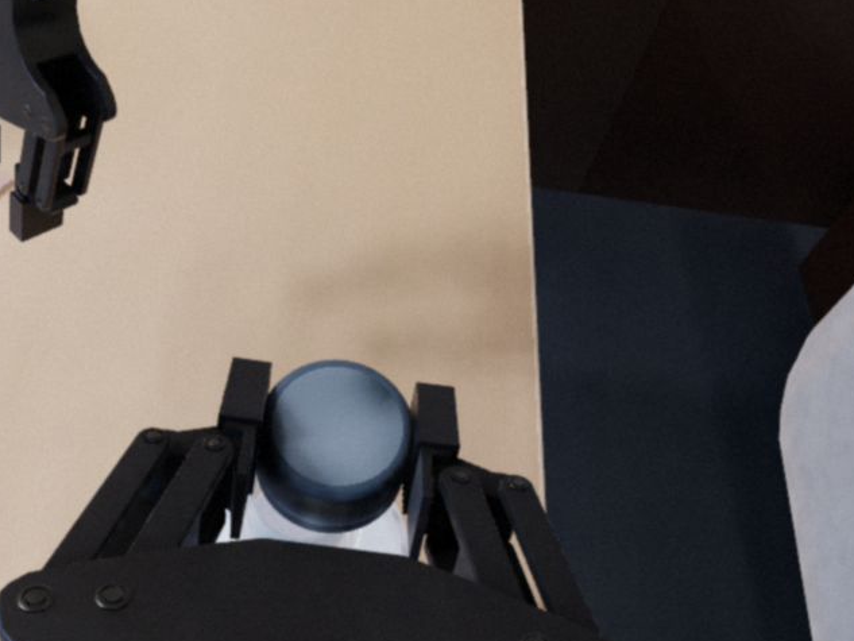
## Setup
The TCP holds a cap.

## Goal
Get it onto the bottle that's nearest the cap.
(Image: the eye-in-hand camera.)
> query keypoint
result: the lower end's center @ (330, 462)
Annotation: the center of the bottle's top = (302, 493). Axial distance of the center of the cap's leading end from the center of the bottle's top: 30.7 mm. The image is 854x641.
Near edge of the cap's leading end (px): (314, 532)
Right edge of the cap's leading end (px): (403, 479)
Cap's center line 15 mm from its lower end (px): (336, 430)
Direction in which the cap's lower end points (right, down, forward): [-0.12, 0.54, 0.83]
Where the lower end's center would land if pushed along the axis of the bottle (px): (315, 521)
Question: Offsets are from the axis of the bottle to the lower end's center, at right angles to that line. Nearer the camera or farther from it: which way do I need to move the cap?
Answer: Farther from it.
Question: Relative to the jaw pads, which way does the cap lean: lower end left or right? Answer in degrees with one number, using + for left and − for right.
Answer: 0
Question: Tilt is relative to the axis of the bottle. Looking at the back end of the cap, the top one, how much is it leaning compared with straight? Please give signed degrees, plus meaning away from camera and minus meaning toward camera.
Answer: -2°
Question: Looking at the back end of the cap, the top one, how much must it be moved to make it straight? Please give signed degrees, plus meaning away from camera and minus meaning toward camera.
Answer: +2°
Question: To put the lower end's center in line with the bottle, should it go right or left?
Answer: Left
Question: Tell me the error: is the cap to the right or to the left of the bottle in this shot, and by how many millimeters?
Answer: To the right, 4.5 millimeters
